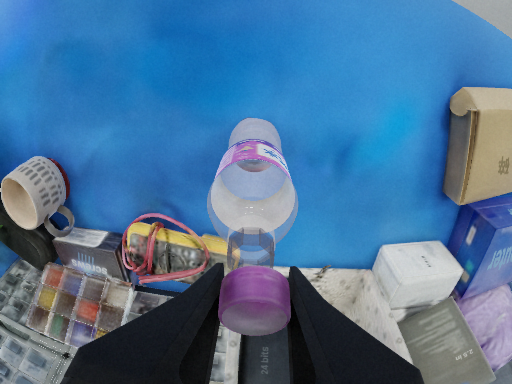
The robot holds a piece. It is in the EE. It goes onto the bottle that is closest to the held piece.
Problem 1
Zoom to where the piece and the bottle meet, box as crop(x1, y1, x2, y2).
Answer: crop(210, 200, 330, 320)
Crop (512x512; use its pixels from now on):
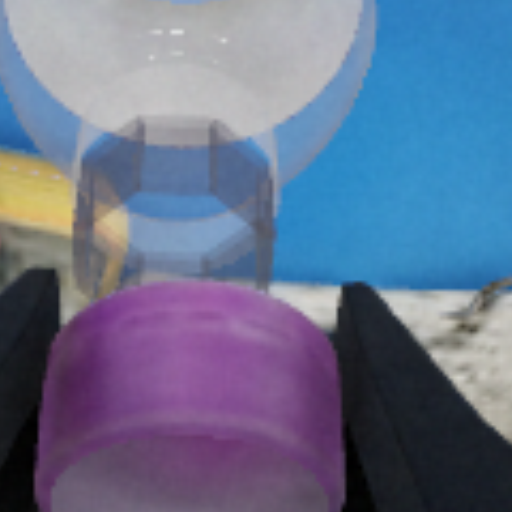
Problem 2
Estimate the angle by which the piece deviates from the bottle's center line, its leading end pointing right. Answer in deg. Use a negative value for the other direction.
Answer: 1
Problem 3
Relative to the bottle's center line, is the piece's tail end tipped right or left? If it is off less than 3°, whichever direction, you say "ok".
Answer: ok
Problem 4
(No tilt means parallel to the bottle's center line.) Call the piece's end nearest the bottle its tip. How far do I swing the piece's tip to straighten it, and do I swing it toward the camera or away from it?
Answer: 3°, away from the camera
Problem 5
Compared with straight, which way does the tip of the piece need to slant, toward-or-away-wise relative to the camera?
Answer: Away from the camera
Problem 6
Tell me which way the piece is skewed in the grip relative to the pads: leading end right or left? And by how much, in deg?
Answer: 2° left
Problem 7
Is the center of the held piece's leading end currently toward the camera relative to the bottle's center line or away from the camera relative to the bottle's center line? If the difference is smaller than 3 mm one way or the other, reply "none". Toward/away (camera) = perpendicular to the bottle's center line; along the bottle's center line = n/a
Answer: none
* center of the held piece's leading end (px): (192, 376)
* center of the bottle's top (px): (172, 262)
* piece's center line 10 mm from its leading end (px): (190, 454)
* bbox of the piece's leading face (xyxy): [48, 277, 338, 457]
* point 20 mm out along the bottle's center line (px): (169, 391)
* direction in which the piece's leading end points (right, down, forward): [0.02, -0.50, 0.87]
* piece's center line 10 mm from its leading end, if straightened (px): (191, 451)
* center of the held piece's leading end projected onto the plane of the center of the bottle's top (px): (193, 264)
